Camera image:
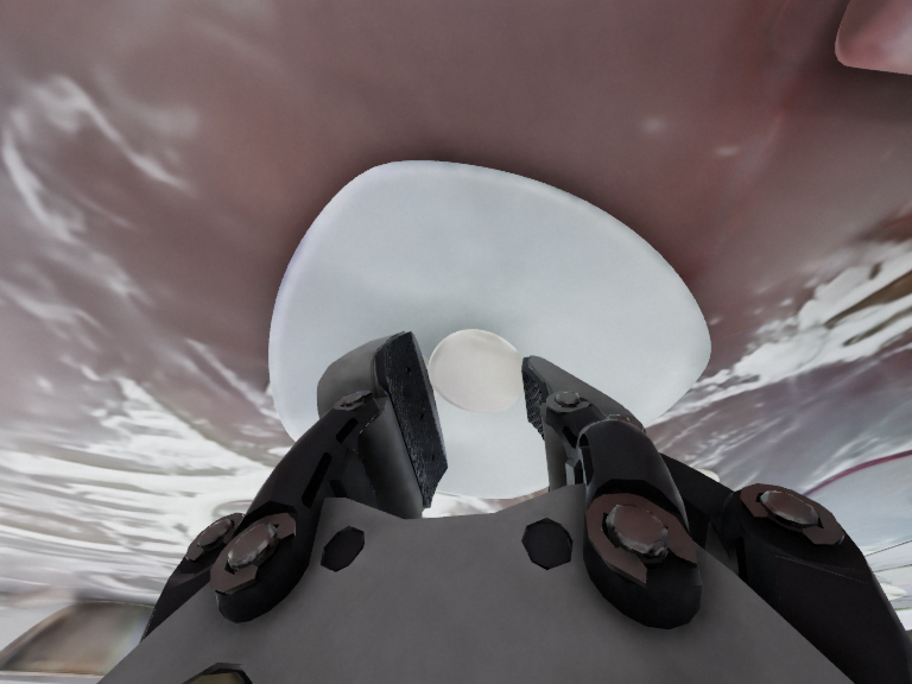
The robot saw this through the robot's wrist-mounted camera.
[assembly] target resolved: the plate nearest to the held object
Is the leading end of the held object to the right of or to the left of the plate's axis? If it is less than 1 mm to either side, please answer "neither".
Right

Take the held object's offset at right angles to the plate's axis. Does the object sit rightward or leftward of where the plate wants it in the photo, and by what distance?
Rightward, 3.6 mm

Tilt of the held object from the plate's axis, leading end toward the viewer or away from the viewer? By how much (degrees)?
2° away

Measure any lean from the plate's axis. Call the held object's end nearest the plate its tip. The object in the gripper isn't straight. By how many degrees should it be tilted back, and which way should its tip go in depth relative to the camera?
2°, tip toward the camera

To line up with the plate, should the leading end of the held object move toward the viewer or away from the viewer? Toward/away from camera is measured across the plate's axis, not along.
Away

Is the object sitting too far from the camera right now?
No
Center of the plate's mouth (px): (472, 402)
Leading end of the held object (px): (478, 370)
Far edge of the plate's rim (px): (479, 490)
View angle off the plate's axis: 49°
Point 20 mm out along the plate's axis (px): (474, 437)
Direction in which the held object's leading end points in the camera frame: [0.10, -0.56, 0.82]
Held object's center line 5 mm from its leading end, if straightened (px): (479, 379)
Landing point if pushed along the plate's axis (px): (477, 359)
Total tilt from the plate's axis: 5°
